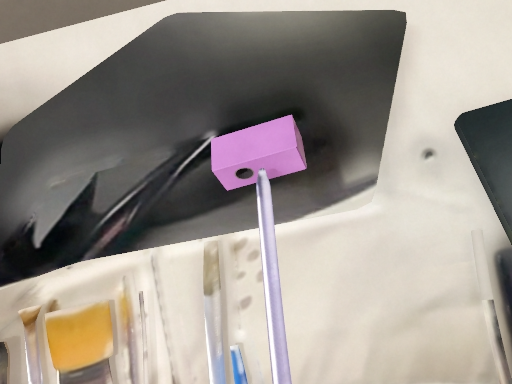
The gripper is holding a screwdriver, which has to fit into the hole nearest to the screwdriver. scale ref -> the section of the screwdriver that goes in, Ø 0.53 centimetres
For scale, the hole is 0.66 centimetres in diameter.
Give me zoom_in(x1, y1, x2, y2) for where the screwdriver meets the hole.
zoom_in(170, 110, 320, 260)
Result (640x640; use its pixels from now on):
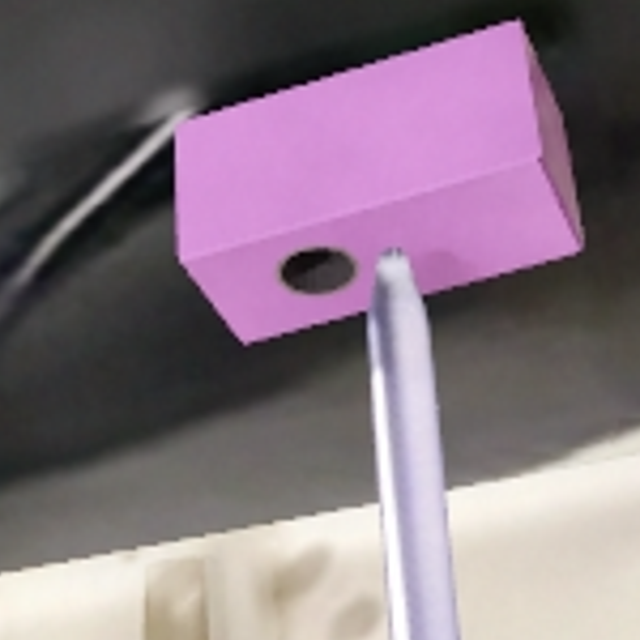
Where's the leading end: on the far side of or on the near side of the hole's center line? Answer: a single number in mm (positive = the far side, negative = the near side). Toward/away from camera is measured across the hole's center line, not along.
-6.5
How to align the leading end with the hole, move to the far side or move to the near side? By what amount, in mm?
far side, 6.5 mm
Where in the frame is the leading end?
(392, 255)
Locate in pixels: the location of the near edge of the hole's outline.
(314, 248)
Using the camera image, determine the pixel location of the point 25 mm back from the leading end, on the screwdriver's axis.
(415, 510)
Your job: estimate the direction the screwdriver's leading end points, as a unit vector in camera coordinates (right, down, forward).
[-0.07, -0.83, 0.55]
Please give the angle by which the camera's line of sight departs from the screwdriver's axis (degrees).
54°
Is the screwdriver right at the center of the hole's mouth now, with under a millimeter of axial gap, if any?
no
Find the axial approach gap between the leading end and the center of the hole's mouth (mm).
3.9 mm
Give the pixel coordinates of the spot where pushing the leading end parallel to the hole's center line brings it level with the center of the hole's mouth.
(388, 220)
